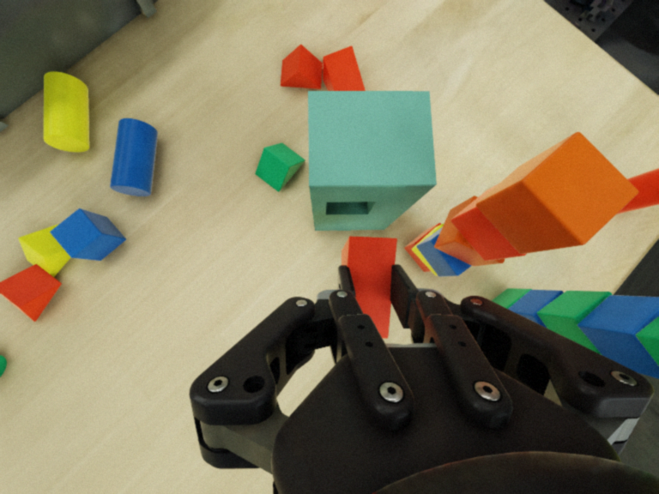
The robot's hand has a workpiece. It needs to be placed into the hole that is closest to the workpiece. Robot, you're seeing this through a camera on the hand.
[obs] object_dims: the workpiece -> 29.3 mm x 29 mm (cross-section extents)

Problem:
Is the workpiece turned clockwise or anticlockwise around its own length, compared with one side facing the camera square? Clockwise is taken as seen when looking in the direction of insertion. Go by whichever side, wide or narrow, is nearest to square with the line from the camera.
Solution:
Clockwise
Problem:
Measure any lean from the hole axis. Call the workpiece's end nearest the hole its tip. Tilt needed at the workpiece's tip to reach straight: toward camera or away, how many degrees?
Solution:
Toward, 10.8°
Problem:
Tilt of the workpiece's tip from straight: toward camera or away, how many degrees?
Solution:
Away, 10.8°
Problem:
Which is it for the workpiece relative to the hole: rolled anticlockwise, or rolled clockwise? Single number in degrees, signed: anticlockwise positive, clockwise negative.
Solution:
-5.8
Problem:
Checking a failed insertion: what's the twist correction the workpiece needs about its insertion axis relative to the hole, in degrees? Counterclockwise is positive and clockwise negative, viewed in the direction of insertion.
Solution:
5.8°
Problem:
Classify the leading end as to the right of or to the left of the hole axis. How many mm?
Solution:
Right, 11.1 mm
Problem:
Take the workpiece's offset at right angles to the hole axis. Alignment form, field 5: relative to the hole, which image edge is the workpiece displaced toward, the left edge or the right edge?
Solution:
Right edge
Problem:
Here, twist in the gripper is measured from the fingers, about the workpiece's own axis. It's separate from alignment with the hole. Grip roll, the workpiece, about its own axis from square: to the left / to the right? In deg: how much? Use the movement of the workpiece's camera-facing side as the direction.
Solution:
Right, 5.0 degrees
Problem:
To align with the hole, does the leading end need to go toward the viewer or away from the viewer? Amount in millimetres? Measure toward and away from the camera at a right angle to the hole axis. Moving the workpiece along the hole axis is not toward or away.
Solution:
Can't tell exactly from this view: probably between 3.0 mm toward and 8.0 mm away. A closer look or another angle would help.
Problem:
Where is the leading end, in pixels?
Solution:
(367, 244)
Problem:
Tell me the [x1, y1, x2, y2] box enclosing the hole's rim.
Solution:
[325, 201, 376, 214]
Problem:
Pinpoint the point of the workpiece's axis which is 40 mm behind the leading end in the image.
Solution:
(370, 308)
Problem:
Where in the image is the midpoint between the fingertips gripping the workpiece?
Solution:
(368, 278)
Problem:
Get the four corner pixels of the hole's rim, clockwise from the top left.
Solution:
(326, 202), (376, 201), (367, 214), (325, 214)
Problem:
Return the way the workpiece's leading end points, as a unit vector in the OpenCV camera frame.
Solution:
[0.00, -0.95, 0.32]
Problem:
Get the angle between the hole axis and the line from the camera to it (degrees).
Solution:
74.3 degrees
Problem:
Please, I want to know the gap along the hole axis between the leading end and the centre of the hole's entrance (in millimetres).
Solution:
24.8 mm
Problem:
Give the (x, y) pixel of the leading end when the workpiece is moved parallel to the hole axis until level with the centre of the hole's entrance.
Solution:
(365, 207)
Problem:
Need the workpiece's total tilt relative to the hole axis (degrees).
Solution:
10.8 degrees
